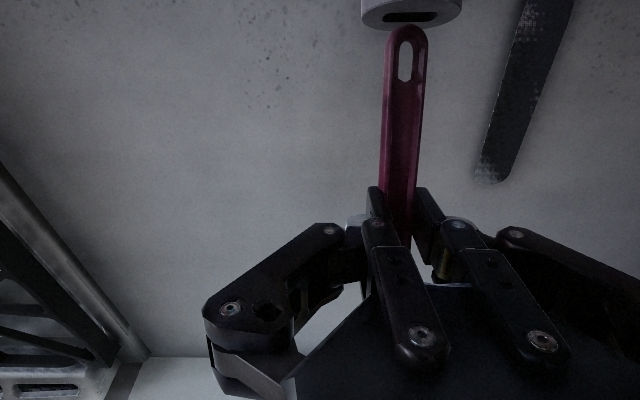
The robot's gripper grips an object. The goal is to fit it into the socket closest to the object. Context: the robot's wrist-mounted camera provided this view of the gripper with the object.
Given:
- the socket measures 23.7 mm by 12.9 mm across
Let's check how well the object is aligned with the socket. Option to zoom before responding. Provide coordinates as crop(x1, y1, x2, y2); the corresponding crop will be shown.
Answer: crop(290, 0, 500, 210)
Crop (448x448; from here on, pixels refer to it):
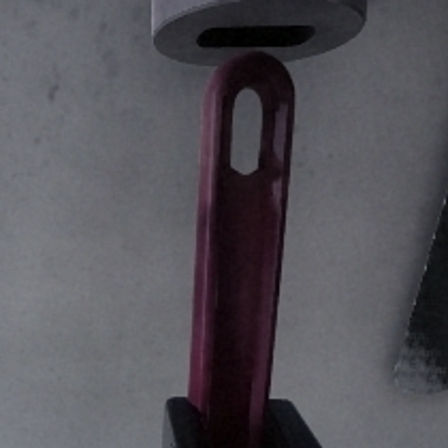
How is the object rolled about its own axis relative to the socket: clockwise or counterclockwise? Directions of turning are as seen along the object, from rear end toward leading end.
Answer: Clockwise
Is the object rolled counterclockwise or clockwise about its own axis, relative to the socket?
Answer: Clockwise
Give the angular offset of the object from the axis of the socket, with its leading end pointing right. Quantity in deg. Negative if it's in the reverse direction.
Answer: +1
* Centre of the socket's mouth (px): (254, 37)
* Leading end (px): (251, 52)
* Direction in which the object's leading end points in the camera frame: [0.02, -0.98, -0.19]
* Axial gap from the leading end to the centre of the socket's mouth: 2.3 mm
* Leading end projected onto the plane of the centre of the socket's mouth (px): (252, 39)
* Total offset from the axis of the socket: 1.7 mm
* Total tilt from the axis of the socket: 1°
